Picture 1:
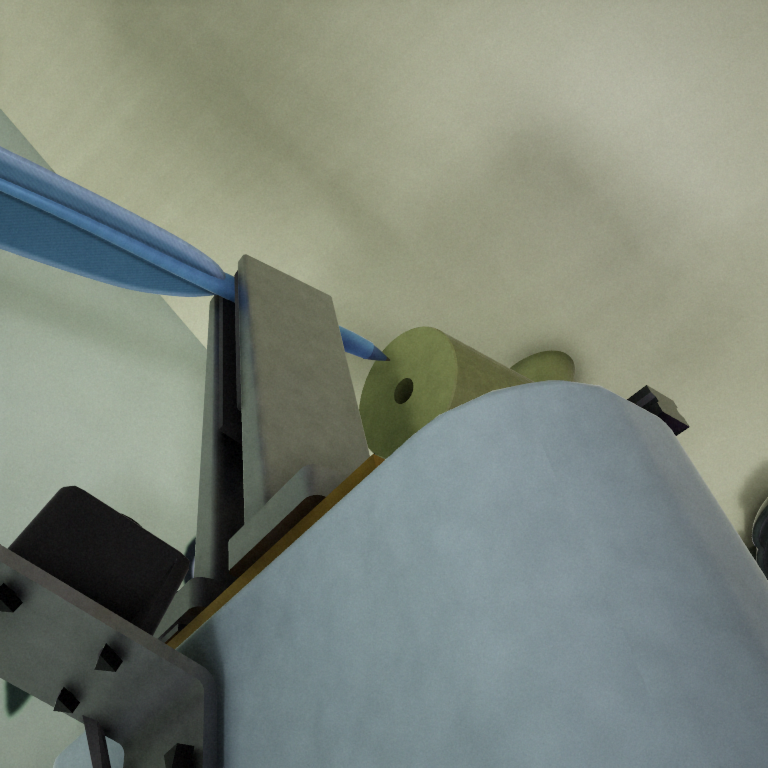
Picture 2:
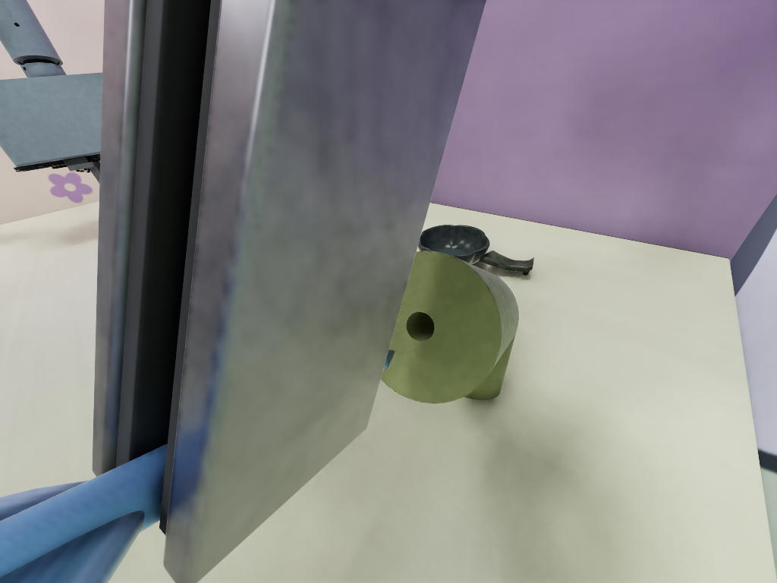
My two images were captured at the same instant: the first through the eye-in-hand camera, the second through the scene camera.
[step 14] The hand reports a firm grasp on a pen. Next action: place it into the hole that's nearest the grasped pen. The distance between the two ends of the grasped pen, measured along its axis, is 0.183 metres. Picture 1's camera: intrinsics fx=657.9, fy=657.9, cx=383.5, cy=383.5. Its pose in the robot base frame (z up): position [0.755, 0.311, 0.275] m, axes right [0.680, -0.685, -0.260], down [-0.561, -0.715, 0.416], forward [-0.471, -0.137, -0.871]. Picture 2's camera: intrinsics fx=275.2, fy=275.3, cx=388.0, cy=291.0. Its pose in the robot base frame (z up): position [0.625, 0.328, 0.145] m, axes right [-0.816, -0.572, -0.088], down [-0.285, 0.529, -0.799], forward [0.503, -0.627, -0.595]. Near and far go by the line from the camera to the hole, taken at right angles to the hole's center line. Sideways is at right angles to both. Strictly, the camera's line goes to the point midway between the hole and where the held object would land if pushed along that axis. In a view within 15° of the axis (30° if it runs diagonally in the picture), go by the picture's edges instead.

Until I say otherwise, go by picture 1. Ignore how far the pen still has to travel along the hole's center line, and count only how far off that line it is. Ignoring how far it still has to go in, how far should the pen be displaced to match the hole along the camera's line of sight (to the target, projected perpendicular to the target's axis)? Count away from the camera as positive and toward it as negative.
-5 mm

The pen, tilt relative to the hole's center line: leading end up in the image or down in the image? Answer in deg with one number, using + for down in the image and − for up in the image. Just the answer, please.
-1.4

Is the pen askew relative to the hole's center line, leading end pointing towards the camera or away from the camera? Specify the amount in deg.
Towards, 4.5 degrees

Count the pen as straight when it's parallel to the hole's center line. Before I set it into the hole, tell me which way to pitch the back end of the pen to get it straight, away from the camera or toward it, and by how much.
Toward the camera by 4.5°
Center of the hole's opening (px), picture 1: [403, 390]
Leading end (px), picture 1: [389, 360]
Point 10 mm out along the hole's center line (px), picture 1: [381, 380]
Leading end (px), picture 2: [394, 351]
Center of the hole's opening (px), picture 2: [419, 326]
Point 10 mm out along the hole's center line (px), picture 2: [405, 330]
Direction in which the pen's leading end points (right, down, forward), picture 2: [0.44, -0.05, 0.89]
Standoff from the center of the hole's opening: 7 mm
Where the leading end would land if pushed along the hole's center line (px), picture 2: [404, 347]
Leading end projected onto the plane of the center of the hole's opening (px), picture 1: [404, 367]

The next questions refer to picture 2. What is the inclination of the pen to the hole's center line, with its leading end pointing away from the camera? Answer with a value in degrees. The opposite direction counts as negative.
1.3

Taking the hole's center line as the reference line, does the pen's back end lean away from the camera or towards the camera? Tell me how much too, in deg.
Towards, 1.3 degrees
